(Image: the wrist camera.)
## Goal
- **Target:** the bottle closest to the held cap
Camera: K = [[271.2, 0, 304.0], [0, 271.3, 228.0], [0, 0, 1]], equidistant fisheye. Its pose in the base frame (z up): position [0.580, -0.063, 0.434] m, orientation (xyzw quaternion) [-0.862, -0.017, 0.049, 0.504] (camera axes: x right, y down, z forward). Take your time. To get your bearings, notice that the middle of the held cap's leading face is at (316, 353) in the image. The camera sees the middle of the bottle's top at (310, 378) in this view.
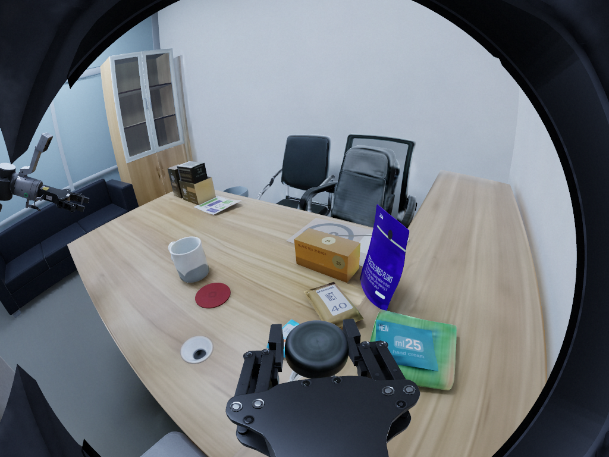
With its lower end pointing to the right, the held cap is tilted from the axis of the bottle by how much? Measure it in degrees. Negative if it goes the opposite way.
-4
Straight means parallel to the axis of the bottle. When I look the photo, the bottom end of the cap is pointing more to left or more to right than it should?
left
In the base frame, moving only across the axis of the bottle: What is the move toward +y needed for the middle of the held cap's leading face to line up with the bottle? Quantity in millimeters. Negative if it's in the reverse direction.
+11.0
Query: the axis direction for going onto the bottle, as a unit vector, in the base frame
[0.00, 0.00, -1.00]
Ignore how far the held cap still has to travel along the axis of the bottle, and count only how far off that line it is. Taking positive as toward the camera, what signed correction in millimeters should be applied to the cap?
-11.8 mm
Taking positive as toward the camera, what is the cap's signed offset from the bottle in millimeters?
+11.8 mm
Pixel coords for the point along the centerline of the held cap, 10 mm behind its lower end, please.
(317, 344)
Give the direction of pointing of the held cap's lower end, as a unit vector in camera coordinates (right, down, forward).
[-0.01, 0.88, 0.48]
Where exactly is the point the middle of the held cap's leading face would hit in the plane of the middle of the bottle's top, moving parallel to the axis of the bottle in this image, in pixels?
(318, 389)
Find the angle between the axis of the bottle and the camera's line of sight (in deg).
29°
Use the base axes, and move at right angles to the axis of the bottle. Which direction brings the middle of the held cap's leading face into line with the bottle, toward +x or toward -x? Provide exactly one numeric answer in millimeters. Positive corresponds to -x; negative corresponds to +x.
+7.3
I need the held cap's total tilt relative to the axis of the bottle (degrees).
4°
